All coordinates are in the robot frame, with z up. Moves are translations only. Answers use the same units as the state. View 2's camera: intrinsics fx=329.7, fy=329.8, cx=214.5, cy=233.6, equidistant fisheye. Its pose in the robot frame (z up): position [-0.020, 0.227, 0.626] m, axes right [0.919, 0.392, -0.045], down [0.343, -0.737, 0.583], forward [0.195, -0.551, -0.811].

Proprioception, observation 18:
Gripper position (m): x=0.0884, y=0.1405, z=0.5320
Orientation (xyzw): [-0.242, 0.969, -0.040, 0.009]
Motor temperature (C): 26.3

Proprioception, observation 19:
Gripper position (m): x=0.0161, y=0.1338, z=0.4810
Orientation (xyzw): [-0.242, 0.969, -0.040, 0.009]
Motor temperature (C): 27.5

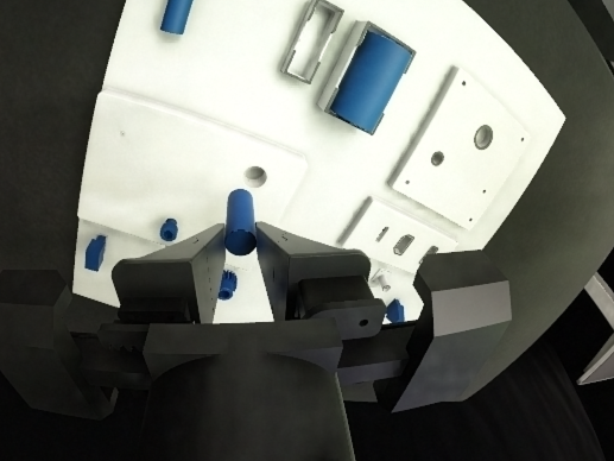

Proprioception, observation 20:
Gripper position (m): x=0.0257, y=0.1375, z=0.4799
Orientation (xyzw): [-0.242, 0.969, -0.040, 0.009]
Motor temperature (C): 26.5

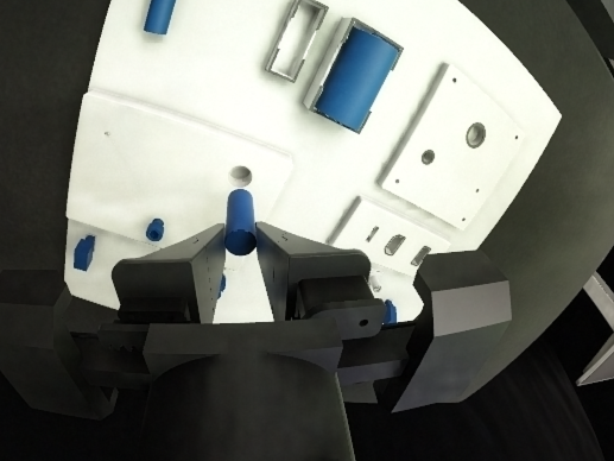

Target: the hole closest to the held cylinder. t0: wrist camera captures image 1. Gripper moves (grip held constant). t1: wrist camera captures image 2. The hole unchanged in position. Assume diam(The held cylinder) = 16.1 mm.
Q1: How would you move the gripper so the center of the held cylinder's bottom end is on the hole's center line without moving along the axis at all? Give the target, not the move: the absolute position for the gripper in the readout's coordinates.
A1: x=0.0243, y=0.1411, z=0.4799

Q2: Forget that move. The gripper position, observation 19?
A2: x=0.0161, y=0.1338, z=0.4810

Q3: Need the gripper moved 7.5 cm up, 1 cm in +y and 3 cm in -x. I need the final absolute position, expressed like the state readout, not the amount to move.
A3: x=-0.0043, y=0.1475, z=0.5549
